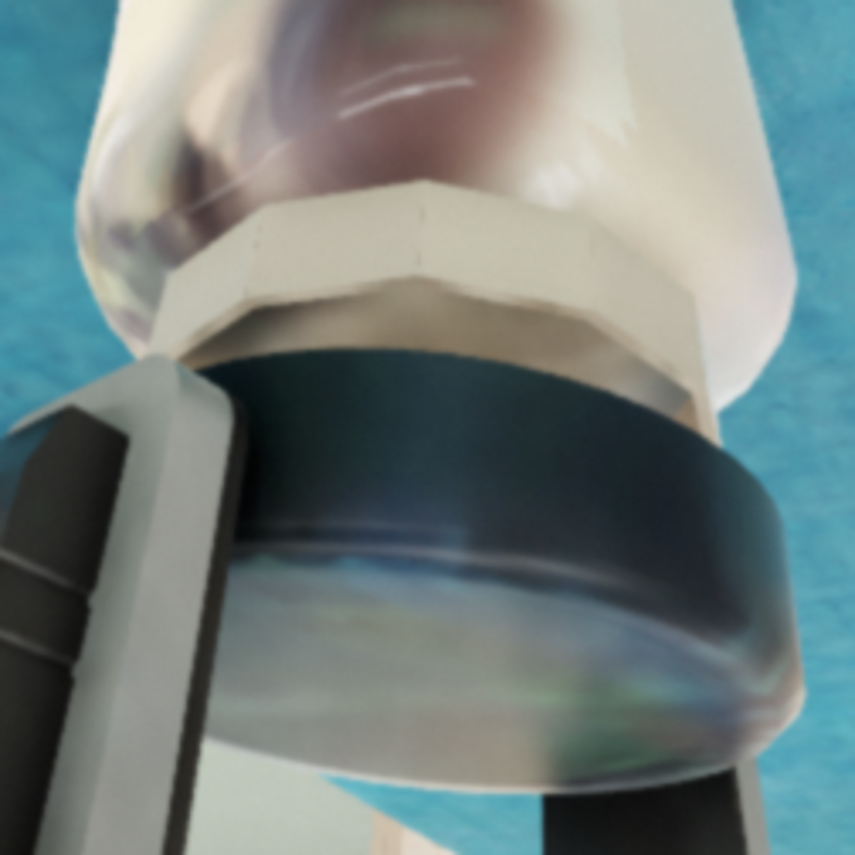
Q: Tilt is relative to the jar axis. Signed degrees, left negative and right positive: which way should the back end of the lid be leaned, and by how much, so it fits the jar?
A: +3°

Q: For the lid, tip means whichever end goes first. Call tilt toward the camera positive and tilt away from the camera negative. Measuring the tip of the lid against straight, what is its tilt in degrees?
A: +4°

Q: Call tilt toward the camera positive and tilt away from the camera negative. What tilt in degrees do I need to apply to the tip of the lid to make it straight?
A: -4°

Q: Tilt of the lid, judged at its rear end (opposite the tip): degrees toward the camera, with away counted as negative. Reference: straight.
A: -4°

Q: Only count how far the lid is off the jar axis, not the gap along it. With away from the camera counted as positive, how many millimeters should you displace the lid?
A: 5.2 mm
